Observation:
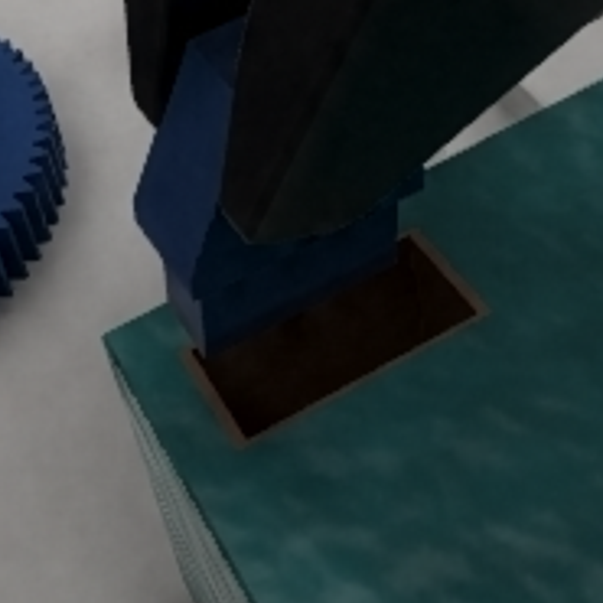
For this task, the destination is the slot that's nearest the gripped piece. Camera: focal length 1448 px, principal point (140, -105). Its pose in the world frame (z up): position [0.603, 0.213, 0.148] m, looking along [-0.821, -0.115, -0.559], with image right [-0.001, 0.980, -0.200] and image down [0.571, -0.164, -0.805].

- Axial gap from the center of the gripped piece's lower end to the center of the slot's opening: 6 mm

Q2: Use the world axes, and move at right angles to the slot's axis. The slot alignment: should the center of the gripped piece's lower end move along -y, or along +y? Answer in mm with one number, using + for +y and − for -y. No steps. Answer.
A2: +3
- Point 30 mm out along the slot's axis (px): (280, 70)

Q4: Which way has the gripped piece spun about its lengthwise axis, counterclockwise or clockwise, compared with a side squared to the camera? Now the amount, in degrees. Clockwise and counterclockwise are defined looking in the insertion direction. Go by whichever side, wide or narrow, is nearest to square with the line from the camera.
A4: Counterclockwise, 31°
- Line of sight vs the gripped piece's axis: 39°
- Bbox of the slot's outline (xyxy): [190, 234, 478, 440]

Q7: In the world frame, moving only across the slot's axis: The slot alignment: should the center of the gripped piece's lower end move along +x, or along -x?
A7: +x
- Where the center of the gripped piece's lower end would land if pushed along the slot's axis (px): (292, 326)

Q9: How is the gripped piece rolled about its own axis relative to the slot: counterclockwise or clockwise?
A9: Counterclockwise

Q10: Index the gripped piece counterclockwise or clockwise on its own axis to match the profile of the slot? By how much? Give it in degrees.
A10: Clockwise, 3°

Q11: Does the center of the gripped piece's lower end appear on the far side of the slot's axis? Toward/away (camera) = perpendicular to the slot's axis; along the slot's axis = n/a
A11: Yes

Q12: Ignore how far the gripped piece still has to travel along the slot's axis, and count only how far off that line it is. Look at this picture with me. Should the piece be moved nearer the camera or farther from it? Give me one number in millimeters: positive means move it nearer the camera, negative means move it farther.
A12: +1 mm
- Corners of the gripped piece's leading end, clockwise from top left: (167, 304), (353, 213), (397, 263), (206, 360)

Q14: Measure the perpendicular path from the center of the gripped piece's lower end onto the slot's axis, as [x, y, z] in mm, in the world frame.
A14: [1.1, 3.3, 0.0]

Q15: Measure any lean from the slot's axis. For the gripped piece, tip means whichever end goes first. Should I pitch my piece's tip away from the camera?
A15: No.

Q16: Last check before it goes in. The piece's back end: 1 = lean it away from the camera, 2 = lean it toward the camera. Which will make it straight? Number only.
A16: 1

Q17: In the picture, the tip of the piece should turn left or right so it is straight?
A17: right

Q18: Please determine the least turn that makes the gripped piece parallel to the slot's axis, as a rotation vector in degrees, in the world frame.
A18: [7, -1, 0]
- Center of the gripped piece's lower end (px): (282, 283)
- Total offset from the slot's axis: 4 mm
